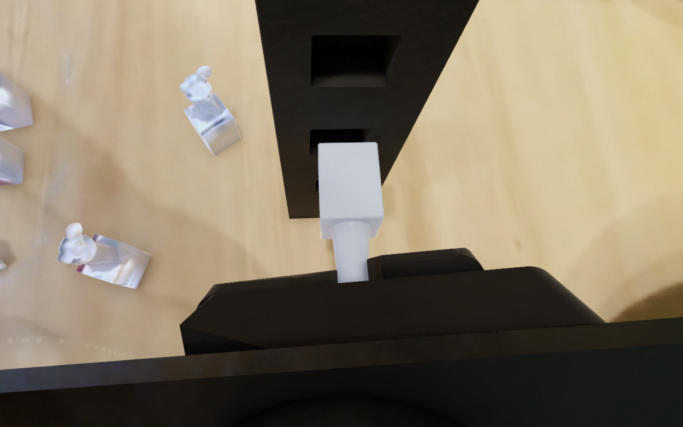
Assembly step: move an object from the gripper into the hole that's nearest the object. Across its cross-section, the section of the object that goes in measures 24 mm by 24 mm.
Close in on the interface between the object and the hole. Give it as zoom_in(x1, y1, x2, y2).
zoom_in(200, 40, 470, 310)
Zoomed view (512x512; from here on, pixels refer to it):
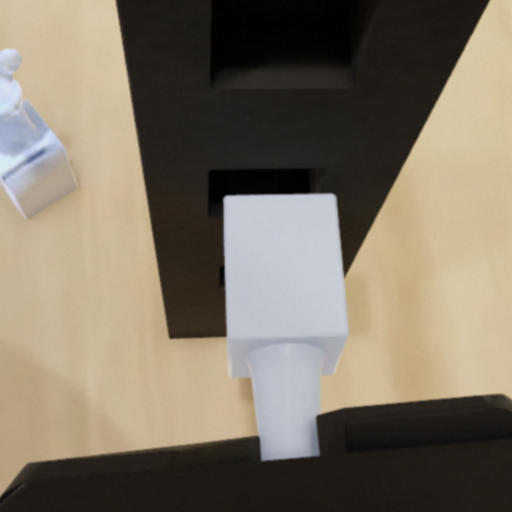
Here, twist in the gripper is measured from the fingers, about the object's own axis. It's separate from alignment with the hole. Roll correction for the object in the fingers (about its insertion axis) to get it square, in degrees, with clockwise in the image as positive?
-7.8°
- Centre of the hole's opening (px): (263, 194)
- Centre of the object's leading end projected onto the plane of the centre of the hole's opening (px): (275, 197)
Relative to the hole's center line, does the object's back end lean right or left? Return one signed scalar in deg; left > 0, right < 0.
0.2
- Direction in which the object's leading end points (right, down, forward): [-0.05, -0.92, 0.39]
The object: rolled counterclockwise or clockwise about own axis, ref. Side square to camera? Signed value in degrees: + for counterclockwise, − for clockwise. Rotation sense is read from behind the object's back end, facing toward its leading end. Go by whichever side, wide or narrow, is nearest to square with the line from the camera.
-4.8
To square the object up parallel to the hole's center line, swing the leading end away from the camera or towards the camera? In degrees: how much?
7.4° towards
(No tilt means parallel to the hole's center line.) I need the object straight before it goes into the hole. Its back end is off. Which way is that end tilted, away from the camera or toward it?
Toward the camera.
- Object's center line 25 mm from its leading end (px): (283, 323)
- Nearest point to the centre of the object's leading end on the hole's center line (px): (265, 219)
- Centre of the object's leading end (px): (277, 221)
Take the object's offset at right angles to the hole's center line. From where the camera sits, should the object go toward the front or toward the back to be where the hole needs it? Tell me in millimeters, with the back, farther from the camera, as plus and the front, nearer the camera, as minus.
-1.7 mm
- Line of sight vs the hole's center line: 64.9°
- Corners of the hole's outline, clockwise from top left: (208, 169), (326, 168), (311, 216), (207, 218)
